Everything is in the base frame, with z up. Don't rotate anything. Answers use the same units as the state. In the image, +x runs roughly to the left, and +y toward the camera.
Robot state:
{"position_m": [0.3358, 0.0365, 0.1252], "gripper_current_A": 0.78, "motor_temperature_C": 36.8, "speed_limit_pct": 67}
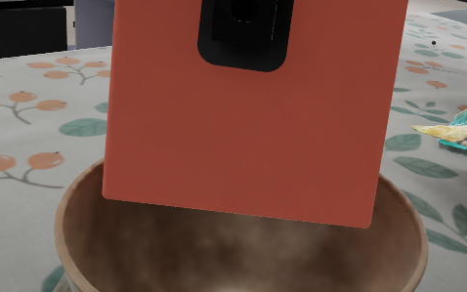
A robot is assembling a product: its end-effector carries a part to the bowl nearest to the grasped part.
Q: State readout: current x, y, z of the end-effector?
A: [0.3358, 0.0365, 0.1252]
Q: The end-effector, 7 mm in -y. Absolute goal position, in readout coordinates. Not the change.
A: [0.3358, 0.0295, 0.1252]
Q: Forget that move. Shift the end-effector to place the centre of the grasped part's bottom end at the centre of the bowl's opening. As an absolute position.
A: [0.3314, 0.0448, 0.1176]
